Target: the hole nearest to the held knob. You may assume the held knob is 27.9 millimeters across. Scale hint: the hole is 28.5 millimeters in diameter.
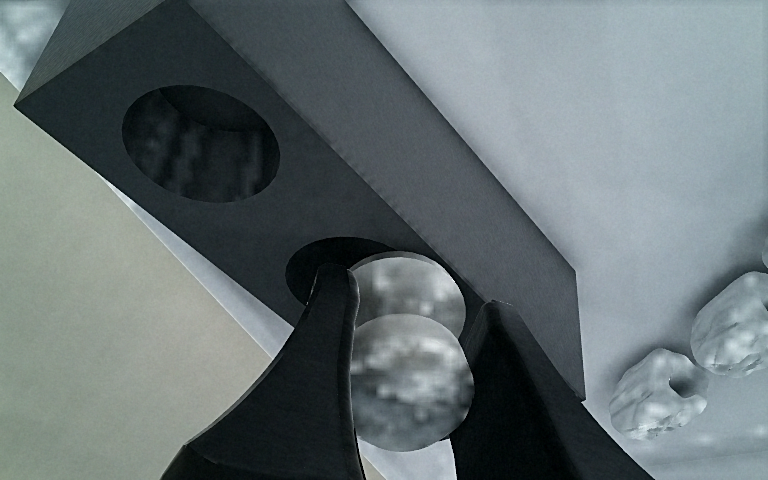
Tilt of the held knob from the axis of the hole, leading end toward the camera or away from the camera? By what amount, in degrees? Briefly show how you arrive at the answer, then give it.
If it were straight, the held knob would be seen about 53° from end-on
It's seen about 35° from end-on
Its tail end leans 53 - 35 = 18° toward the camera, so its leading end points away from the camera
=> Away, 18 degrees
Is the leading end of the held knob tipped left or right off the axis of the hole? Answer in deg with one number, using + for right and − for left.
-5
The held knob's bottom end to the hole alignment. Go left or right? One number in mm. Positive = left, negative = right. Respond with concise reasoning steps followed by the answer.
Leading end at [395, 304], hole at [353, 282]
Gap along the axis ≈ 5.0 mm
Pushed straight in, it lands at [397, 285]
Its miss has a component of 44.5 px right
Scale that way ≈ 4.77 px/mm
Offset = 44.5 / 4.77 = 9.3 mm
=> 9.3
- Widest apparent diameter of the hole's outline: 136 px
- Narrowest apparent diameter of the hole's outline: 84 px
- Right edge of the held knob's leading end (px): [460, 309]
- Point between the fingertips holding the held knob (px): [402, 331]
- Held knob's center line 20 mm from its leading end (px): [400, 366]
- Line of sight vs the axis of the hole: 52 degrees
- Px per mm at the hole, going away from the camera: 3.0
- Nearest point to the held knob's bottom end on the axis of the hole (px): [350, 301]
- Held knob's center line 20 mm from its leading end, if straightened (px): [388, 388]
